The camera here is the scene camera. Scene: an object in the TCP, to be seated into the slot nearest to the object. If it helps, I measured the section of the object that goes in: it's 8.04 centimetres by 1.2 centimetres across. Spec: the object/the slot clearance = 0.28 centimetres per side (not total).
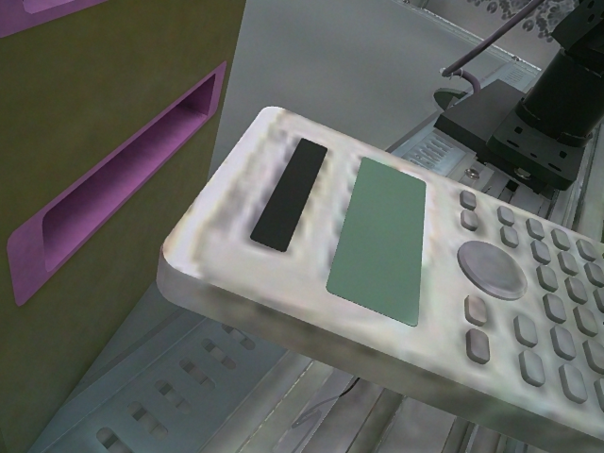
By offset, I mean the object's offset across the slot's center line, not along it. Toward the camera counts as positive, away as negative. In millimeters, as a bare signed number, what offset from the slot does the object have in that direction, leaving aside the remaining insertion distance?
1.2

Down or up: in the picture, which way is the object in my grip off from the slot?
up
